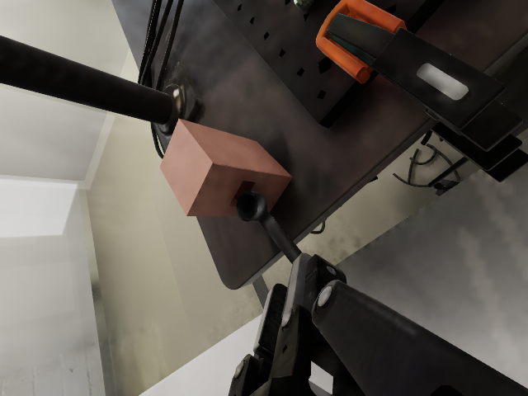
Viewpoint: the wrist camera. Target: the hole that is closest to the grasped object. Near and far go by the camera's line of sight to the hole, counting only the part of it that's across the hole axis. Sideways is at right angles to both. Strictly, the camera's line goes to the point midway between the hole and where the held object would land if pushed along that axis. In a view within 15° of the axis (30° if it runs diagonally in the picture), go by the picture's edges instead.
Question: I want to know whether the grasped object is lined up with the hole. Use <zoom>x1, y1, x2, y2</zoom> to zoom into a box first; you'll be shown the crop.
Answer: <zoom>190, 170, 320, 300</zoom>
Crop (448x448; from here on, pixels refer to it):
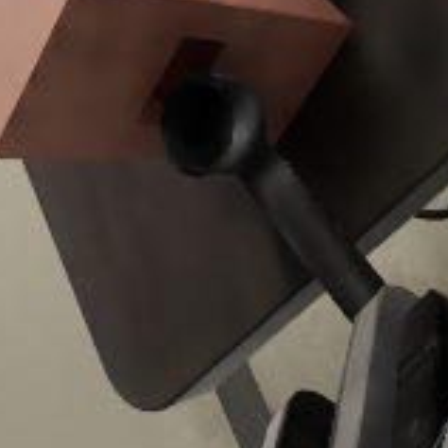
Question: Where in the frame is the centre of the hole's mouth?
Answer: [180, 83]
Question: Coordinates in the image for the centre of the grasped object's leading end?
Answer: [186, 93]
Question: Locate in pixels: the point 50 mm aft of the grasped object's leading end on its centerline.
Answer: [349, 295]
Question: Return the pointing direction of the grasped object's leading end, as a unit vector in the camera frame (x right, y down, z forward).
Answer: [-0.55, -0.63, 0.56]
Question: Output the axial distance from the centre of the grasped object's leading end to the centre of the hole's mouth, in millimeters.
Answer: 1 mm
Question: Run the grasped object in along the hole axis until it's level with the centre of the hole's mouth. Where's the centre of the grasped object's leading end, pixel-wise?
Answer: [182, 88]
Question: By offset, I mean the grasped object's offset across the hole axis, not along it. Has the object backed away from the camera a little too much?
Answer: Yes
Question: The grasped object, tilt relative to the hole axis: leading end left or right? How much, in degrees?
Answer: Left, 1 degree
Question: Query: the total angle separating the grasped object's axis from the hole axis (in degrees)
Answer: 1 degree
